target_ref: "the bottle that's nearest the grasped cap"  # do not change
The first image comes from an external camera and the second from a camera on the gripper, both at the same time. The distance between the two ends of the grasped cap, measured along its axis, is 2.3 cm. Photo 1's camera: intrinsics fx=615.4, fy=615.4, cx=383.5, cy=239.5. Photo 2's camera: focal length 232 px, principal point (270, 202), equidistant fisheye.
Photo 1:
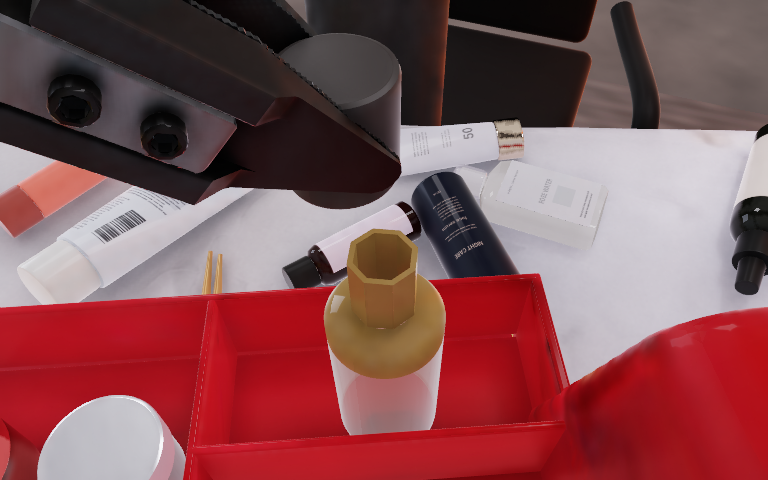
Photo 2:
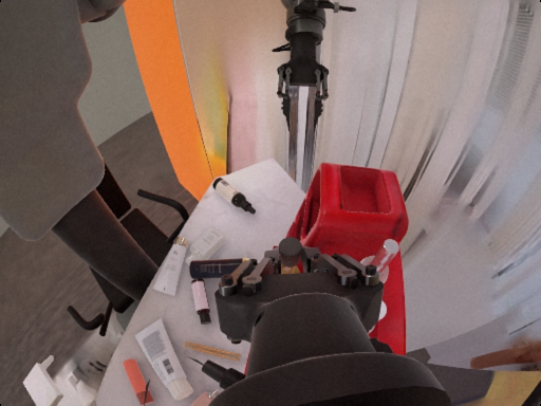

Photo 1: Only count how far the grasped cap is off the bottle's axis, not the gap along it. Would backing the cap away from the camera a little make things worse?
No
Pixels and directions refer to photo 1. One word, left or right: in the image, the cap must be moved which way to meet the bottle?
right
